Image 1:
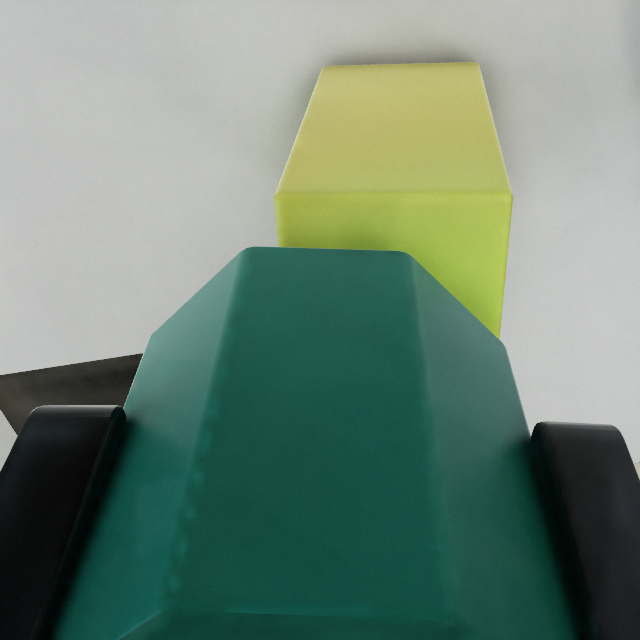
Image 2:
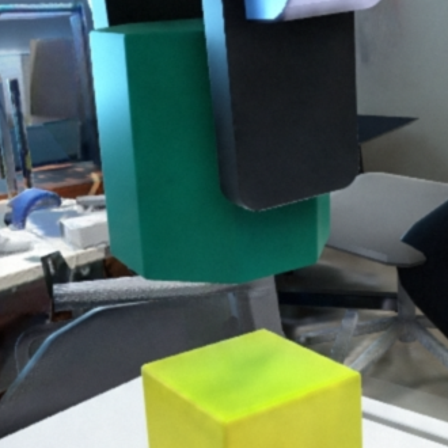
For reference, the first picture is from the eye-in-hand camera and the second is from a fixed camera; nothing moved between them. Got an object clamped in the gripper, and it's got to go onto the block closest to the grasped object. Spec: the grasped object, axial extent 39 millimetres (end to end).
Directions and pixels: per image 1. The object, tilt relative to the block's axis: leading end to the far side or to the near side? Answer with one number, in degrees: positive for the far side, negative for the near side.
-1
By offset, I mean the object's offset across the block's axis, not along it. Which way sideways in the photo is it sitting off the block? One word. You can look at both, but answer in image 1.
left
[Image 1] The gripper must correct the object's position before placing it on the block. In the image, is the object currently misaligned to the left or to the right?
To the left
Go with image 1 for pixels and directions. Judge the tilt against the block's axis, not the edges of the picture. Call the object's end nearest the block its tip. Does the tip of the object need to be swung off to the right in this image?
Yes.
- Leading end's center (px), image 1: (328,396)
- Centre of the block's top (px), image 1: (391,295)
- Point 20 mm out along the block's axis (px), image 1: (386,391)
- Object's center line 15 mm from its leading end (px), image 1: (324,501)
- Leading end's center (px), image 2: (222,246)
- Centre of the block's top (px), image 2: (247,367)
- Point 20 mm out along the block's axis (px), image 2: (240,262)
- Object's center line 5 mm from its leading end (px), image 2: (221,219)
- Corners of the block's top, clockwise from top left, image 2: (137,364), (264,326), (364,371), (223,423)
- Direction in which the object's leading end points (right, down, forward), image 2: [0.05, 0.95, 0.30]
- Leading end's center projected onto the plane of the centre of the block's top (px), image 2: (230,356)
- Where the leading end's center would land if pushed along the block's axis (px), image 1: (343,292)
